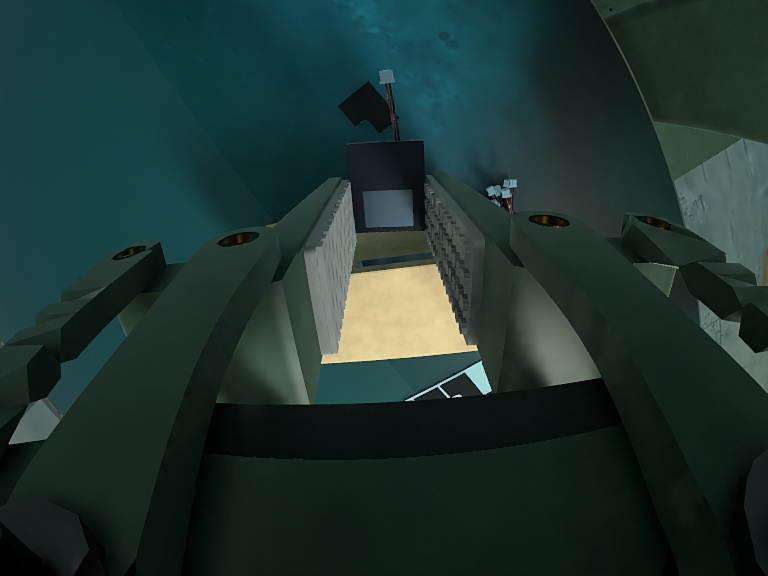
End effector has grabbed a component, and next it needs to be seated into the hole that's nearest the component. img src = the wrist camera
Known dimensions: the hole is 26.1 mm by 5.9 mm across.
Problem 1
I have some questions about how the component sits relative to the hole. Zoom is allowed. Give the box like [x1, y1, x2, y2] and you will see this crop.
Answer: [260, 30, 540, 310]
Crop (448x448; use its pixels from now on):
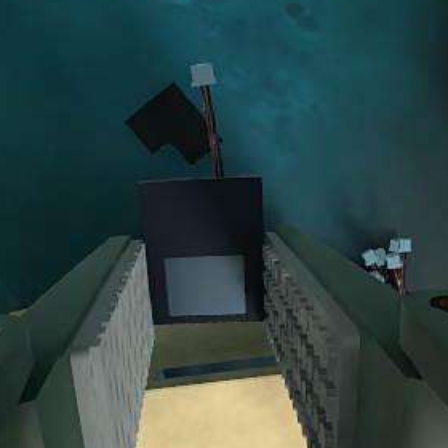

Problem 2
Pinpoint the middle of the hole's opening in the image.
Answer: (217, 367)

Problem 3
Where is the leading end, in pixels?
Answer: (208, 319)

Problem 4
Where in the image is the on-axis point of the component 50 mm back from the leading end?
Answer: (192, 81)

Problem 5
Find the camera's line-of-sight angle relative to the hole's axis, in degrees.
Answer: 68.1°

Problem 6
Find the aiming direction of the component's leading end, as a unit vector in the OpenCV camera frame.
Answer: [0.06, 0.87, 0.50]

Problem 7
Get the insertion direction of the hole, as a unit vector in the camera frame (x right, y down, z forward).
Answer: [0.16, 0.88, 0.44]

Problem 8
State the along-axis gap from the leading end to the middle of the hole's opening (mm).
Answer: 12.5 mm

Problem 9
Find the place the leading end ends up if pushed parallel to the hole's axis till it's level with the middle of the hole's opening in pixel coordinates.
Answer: (217, 372)

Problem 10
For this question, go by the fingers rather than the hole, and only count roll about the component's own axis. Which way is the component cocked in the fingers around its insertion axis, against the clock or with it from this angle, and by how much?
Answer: With the clock, 4.9°

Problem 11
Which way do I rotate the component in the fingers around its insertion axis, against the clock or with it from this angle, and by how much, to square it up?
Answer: Against the clock, 4.9°

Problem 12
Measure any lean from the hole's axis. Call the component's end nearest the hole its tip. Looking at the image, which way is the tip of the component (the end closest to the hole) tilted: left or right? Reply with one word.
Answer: left

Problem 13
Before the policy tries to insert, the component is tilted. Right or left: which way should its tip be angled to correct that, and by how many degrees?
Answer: Right, 5.7 degrees

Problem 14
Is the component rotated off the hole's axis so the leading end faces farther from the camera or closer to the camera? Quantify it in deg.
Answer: Farther, 3.6°

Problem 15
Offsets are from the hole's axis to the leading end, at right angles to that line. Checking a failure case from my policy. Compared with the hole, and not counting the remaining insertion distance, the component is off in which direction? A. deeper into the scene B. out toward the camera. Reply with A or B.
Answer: B

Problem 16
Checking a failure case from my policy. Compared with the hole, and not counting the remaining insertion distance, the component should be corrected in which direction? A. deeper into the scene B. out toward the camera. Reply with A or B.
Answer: A

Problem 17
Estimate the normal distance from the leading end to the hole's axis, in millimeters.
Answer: 2.9 mm
